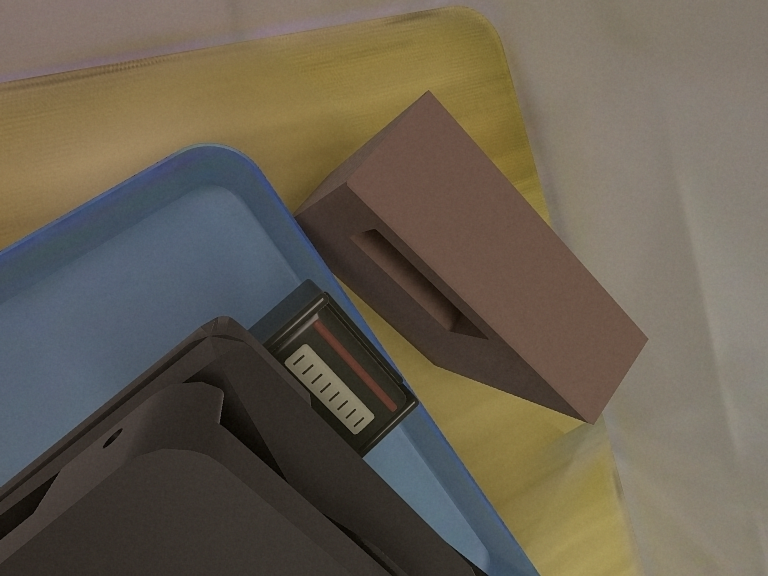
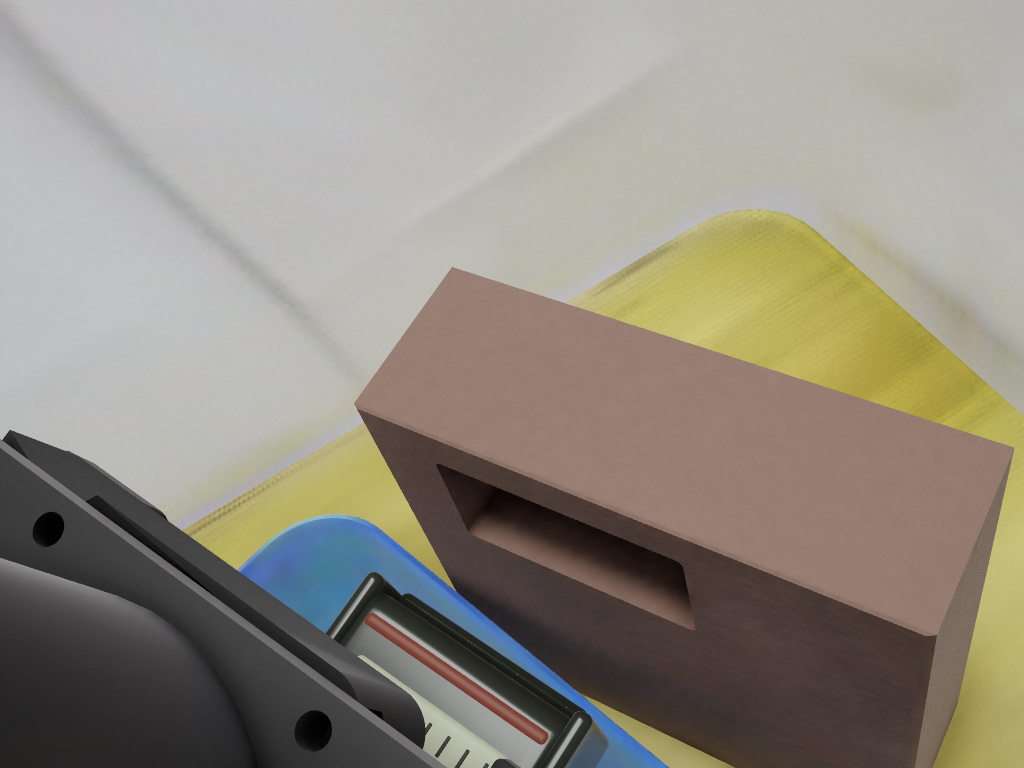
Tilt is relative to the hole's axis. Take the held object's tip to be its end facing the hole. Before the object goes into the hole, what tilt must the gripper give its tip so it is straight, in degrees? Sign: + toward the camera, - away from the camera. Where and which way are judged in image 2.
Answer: -10°
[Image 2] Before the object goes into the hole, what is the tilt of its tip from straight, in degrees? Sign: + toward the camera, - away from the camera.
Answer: +10°
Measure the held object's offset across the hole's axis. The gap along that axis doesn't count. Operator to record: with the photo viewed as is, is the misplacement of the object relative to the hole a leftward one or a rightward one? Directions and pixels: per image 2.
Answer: Leftward
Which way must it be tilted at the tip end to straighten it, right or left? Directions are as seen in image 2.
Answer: left
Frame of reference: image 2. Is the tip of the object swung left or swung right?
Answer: It's swung right.
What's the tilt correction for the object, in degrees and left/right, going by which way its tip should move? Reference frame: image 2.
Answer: 3° left
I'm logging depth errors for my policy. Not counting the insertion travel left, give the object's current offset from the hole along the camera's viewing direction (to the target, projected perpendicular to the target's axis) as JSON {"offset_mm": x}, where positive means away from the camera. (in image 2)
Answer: {"offset_mm": 1.9}
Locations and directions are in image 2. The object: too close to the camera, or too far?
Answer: Too far
